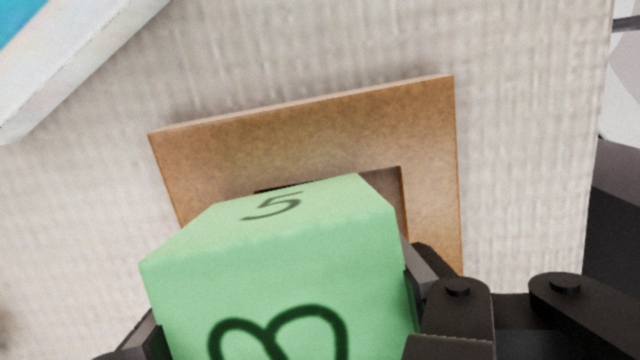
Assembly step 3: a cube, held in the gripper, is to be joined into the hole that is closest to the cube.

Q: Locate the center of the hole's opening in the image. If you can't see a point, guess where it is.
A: [338, 243]
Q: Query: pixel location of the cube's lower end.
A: [301, 255]
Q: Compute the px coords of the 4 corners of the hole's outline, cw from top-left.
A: [252, 191], [400, 165], [414, 289], [285, 309]
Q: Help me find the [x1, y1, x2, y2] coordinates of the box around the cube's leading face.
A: [212, 171, 383, 333]
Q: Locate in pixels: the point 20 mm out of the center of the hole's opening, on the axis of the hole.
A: [340, 266]
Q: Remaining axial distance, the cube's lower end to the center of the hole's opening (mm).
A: 12 mm
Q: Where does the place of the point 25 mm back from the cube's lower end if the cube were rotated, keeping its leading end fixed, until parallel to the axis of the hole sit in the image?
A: [297, 290]
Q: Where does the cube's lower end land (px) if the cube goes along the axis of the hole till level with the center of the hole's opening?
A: [302, 242]
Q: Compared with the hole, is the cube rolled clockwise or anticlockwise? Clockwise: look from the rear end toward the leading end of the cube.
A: Anticlockwise
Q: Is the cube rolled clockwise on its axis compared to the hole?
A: No
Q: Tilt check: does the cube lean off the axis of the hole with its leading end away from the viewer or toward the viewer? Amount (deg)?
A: 10.4° away
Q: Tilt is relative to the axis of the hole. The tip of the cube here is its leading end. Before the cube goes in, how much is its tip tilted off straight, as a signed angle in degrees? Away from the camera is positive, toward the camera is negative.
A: +10.4°
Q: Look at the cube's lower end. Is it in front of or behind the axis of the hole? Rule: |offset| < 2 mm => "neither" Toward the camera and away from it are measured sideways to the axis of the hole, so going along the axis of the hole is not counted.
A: neither
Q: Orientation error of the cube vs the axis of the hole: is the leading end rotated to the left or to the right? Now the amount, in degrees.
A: 1.9° left
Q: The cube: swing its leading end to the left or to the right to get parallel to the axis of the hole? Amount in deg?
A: 1.9° right
